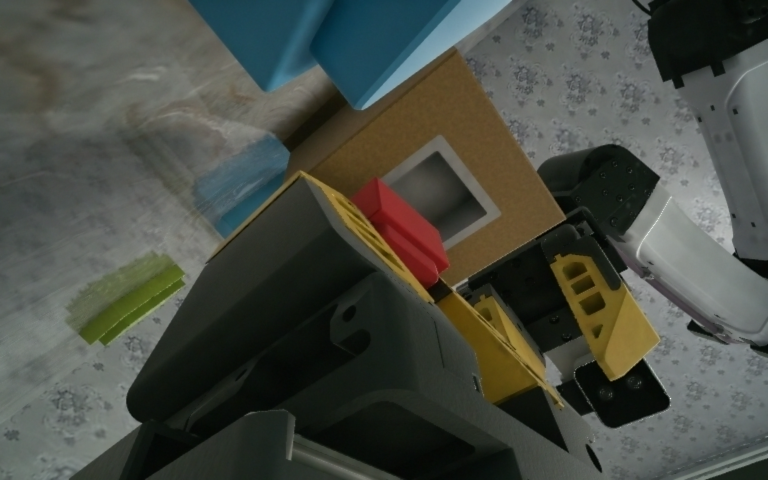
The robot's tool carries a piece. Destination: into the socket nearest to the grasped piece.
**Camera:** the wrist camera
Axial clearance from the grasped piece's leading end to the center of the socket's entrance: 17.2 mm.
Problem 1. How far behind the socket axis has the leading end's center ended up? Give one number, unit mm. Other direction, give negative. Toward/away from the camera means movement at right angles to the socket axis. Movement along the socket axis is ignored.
-6.1

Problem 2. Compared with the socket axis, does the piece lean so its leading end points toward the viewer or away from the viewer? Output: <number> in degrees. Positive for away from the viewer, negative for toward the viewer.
0
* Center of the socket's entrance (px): (425, 210)
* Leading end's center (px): (375, 233)
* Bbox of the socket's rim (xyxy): [360, 149, 488, 260]
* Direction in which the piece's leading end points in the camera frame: [-0.09, -0.59, 0.80]
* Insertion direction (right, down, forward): [-0.07, -0.60, 0.80]
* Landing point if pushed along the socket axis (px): (372, 207)
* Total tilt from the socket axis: 1°
